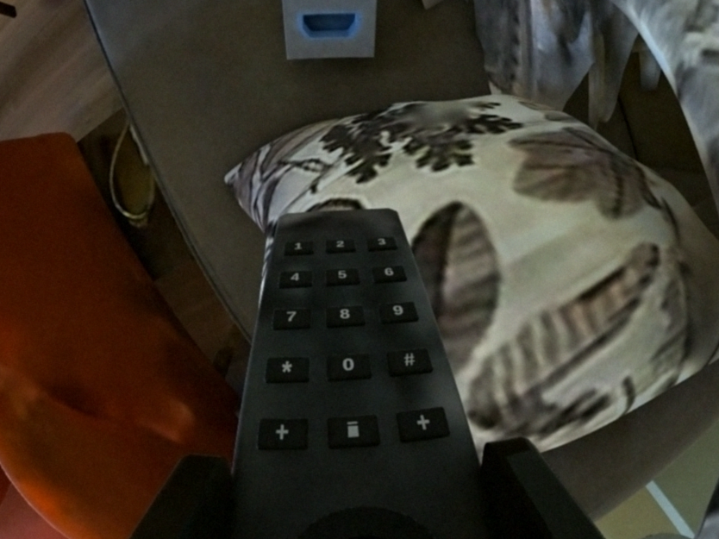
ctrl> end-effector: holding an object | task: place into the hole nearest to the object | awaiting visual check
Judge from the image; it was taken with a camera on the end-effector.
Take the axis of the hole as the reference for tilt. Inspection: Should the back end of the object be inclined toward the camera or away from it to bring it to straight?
The back end should be inclined 19° away from the camera.

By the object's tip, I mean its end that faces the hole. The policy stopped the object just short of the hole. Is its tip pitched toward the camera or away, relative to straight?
Its tip is pitched away from the camera.

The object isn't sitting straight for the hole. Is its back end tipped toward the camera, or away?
Toward

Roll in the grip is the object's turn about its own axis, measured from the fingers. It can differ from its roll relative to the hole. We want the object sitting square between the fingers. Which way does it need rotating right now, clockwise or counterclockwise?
It needs rotating counterclockwise, by 2°.

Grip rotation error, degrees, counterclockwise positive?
-2°

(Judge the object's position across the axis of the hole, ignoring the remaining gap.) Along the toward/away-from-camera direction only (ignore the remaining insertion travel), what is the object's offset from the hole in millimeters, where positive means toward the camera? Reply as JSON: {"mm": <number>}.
{"mm": -6.0}

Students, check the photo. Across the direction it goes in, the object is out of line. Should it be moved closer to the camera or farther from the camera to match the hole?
Closer

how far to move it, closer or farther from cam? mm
closer, 6.0 mm
